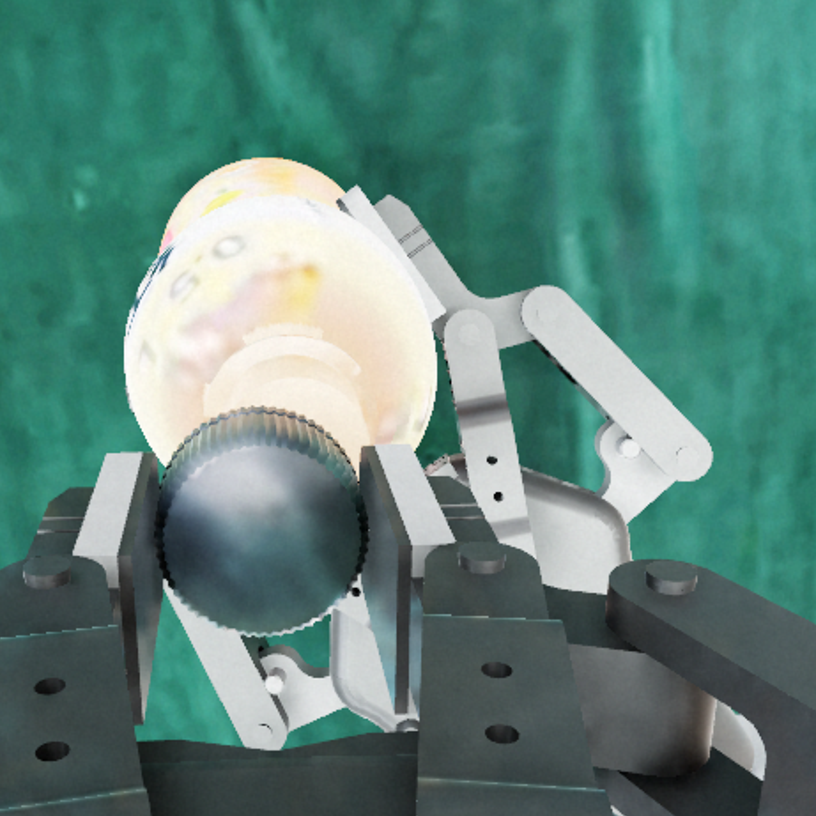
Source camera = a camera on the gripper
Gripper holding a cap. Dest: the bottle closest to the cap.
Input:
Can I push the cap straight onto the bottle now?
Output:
Not yet. Tilt the cap's tail end 4° away from the camera, pivoting on its leading end. Shift the cap 6.3 mm right and 1.4 mm towards the camera. Then guide it straight on.

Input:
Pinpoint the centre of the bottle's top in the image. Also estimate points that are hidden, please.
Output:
(294, 451)

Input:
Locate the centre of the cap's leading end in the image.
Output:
(259, 504)

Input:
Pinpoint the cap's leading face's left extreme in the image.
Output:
(158, 514)

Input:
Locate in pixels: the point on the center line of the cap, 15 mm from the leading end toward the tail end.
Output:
(261, 536)

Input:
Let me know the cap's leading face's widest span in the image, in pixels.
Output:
203 px

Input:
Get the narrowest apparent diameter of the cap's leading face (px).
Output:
192 px

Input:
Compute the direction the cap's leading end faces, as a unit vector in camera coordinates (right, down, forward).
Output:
[-0.04, -0.27, 0.96]

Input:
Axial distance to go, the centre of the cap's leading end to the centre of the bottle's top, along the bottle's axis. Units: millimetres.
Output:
18.3 mm

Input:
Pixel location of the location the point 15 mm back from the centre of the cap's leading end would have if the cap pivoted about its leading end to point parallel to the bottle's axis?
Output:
(261, 544)

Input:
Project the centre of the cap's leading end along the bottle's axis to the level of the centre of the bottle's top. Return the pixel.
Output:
(257, 463)
